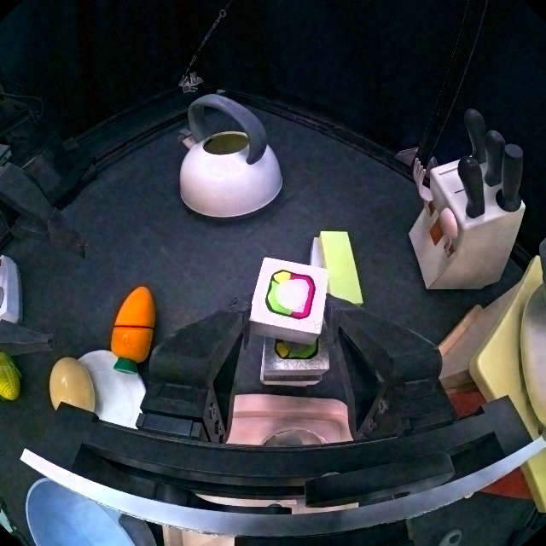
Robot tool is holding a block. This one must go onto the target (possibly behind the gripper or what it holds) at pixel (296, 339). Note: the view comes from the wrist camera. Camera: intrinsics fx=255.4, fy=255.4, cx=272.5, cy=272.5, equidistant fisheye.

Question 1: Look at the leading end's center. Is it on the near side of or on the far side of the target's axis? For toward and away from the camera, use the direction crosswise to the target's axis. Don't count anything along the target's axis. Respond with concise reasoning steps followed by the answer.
Leading end at [287, 309], target at [296, 339]
Gap along the axis ≈ 3.7 mm
Pushed straight on, it lands at [287, 312]
Its miss has a component of 23.8 px to the far side
Scale that way ≈ 1.57 px/mm
Offset = 23.8 / 1.57 = 15.2 mm
Final answer: Far side
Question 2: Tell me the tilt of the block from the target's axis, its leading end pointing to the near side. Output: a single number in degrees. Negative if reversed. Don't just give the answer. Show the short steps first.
If it were straight, the block would be seen about 23° from end-on
It's seen about 22° from end-on
Its rear end leans 23 - 22 = 1° to the near side, so its leading end points to the far side
Final answer: -1
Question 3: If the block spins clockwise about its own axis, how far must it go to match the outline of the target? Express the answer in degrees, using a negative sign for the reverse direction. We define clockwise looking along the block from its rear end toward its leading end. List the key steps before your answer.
Across its leading end, its midline runs from [257, 303] to [317, 315]
Matched to the target, that would run from [256, 309] to [317, 310]
So it's rolled about 11° clockwise
Final answer: -11
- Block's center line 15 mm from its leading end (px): [289, 299]
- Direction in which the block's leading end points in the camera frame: [-0.02, 0.50, 0.87]
